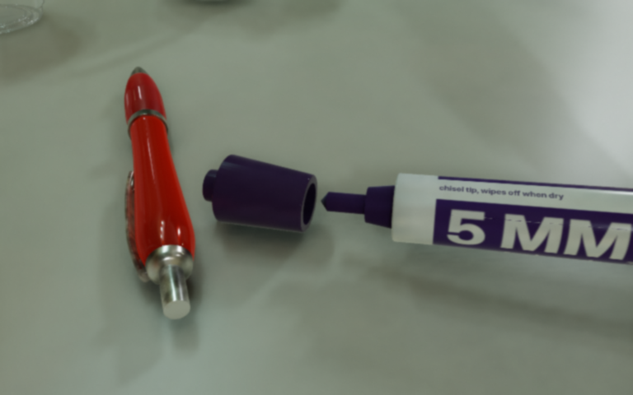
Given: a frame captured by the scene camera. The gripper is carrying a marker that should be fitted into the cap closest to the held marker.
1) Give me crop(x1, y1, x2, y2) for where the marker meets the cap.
crop(270, 130, 440, 300)
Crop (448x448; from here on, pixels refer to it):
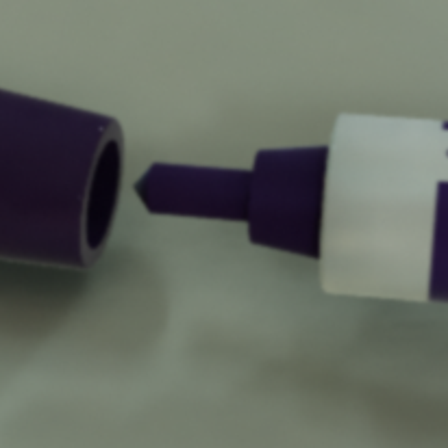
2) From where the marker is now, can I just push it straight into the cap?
No. Tilt the marker's back end 6 degrees down in the image, pivoting on its leading end. Move the marker 4 mm away from the camera. Then push it straight in.
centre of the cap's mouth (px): [103, 194]
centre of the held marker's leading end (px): [132, 186]
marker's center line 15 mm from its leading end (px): [287, 199]
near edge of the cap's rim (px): [89, 192]
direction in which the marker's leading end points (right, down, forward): [-0.97, -0.08, 0.22]
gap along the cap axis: 4 mm
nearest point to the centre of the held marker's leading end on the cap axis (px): [137, 201]
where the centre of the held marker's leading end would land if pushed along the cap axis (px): [97, 179]
